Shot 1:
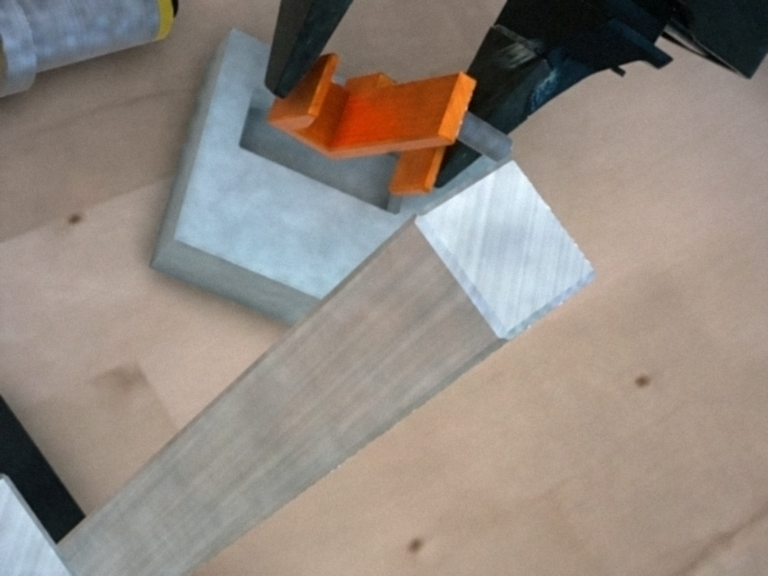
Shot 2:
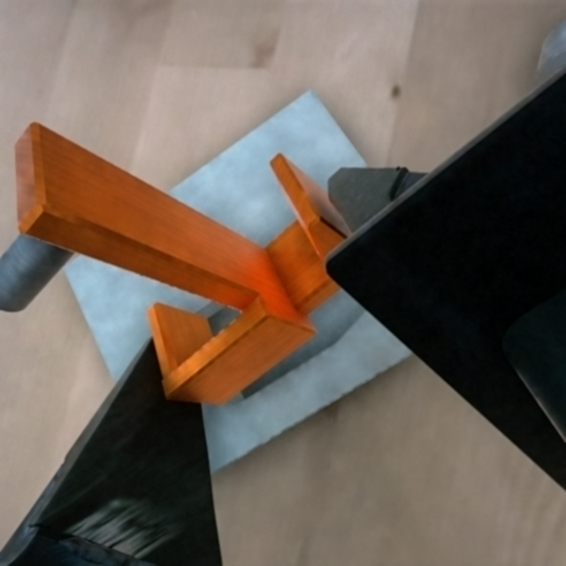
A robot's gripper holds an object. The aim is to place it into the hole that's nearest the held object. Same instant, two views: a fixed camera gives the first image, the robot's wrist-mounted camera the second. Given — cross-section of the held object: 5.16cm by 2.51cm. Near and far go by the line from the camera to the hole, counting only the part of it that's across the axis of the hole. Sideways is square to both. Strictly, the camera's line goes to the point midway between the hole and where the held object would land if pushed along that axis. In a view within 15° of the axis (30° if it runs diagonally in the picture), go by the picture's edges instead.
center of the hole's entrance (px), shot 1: (328, 144)
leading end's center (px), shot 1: (347, 123)
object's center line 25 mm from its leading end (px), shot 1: (394, 115)
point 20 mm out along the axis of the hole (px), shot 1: (357, 113)
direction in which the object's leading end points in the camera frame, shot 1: [-0.56, 0.01, 0.83]
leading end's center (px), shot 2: (279, 305)
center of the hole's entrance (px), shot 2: (290, 308)
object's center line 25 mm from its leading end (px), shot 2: (205, 275)
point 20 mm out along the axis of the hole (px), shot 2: (270, 300)
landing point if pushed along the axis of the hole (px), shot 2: (291, 310)
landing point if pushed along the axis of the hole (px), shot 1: (328, 143)
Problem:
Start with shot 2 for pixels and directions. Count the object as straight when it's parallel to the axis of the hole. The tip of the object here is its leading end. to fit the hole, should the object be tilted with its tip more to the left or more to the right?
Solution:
left
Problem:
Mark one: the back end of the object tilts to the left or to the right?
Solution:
left
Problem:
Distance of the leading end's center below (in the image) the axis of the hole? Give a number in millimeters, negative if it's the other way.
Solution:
0
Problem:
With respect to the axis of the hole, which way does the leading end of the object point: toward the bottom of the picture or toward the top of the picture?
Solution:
down
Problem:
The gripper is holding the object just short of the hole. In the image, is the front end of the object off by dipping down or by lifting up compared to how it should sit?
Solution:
down
